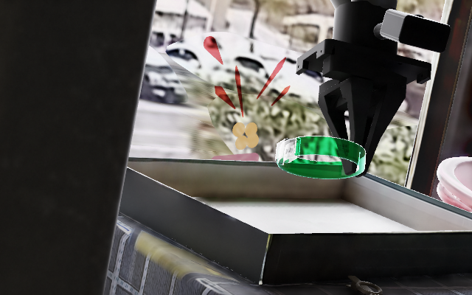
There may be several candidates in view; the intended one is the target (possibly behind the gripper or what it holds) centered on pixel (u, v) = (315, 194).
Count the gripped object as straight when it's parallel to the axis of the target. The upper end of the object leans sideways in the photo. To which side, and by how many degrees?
Left, 7°
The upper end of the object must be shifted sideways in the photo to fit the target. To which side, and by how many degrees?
Right, 7°
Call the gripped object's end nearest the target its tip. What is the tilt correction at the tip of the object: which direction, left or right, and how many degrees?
Left, 7°
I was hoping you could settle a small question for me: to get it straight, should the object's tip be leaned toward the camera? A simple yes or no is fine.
No
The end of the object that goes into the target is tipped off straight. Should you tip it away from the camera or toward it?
away
